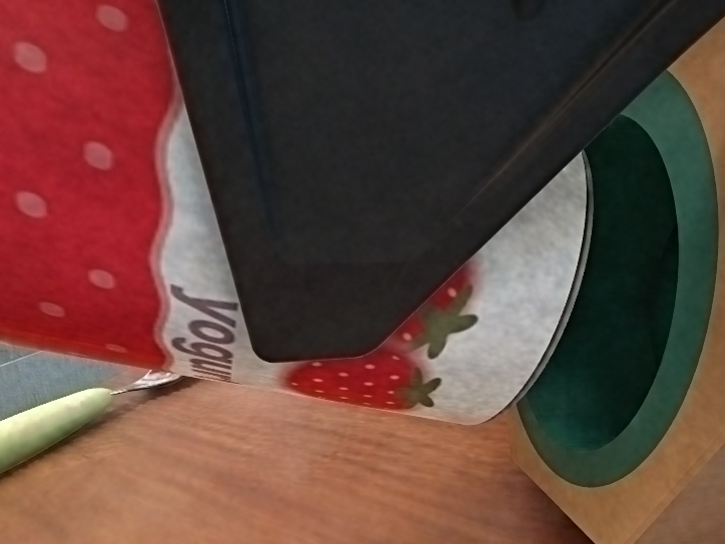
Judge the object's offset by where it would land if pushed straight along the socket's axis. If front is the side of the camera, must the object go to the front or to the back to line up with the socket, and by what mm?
To the front, 4.1 mm.

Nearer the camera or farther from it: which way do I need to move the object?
Nearer the camera.

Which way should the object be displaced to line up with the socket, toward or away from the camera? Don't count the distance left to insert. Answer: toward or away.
toward

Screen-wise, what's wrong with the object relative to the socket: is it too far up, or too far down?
It's too far up on the screen.

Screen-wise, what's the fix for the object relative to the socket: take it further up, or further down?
Take it further down on the screen.

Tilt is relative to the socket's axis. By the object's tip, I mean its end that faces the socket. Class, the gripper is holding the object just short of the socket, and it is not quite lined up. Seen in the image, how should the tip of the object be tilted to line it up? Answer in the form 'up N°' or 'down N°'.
up 15°

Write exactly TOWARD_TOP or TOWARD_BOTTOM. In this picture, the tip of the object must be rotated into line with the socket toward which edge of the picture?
TOWARD_TOP

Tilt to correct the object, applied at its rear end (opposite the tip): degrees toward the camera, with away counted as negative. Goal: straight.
-7°

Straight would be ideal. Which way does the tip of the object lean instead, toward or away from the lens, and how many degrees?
Away from the lens, 7°
